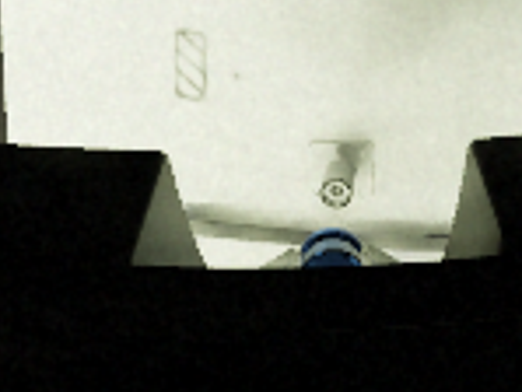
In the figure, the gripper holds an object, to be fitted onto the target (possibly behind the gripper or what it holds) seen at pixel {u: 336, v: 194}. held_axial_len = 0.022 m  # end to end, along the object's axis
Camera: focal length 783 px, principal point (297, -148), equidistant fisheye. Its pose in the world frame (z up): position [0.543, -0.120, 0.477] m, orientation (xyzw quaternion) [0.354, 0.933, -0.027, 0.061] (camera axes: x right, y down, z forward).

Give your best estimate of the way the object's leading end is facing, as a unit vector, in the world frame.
[0.20, 0.07, -0.98]

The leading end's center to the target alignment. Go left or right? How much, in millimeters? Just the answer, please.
2.2 mm left

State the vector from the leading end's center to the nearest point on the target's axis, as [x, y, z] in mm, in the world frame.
[1.6, -1.5, 0.0]

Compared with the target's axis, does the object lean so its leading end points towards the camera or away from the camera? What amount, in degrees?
Unclear from this view: probably between 14° towards and 21° away. A closer look or another angle would help.

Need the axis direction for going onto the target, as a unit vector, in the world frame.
[0.00, 0.00, -1.00]

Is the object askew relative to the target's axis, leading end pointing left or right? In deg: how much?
Unclear from this view: somewhere between 11° left and 24° right. A closer look or another angle would help.

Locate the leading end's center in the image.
(332, 257)

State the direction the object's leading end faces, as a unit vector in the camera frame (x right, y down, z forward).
[0.03, 0.19, 0.98]

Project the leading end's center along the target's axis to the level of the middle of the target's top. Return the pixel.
(344, 195)
